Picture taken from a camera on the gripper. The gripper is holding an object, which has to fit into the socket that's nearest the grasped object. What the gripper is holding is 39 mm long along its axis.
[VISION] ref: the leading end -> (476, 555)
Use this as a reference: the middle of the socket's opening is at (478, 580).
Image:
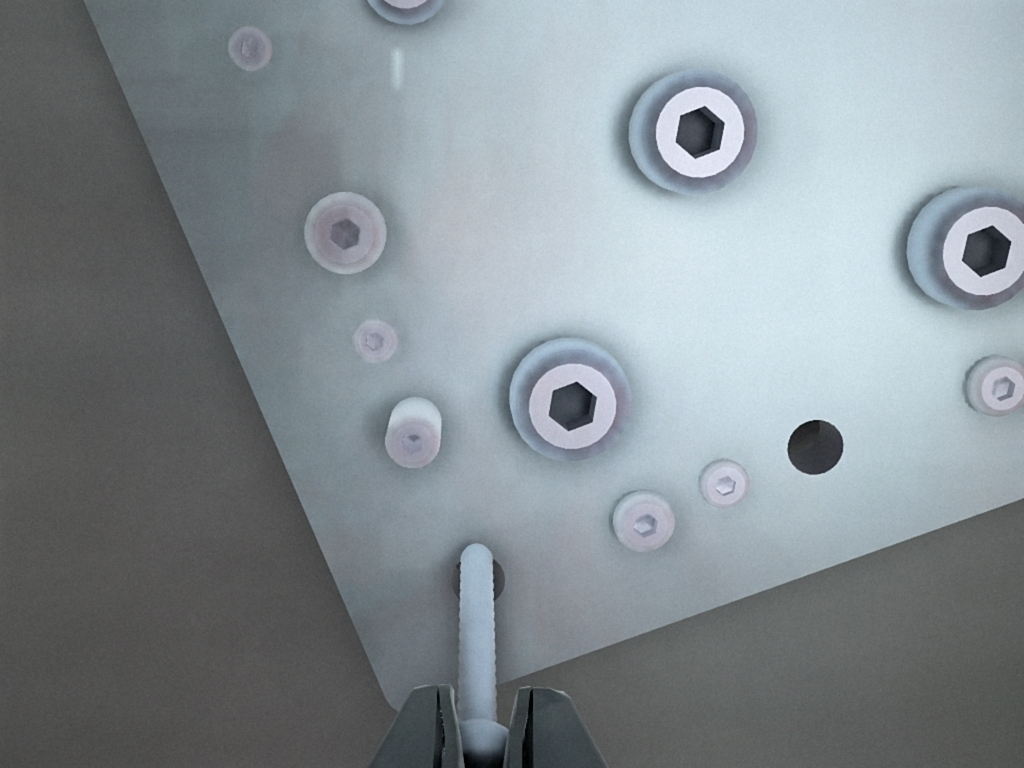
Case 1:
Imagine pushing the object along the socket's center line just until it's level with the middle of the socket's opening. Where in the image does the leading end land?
(476, 550)
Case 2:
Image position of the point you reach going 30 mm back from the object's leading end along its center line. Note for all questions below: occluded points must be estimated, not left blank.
(477, 723)
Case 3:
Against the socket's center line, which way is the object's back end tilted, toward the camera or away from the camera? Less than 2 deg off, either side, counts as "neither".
Away
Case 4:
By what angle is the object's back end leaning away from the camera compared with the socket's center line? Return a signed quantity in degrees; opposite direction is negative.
8.9
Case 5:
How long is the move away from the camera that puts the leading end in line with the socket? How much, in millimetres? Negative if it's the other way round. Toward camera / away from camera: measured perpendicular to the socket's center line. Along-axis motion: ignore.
3
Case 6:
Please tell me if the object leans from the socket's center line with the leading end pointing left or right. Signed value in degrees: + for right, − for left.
0.9
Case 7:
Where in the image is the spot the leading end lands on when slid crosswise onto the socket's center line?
(478, 585)
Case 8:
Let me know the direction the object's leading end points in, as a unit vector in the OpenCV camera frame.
[-0.03, -0.35, 0.94]
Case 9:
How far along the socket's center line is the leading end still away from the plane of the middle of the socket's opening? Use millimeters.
2 mm
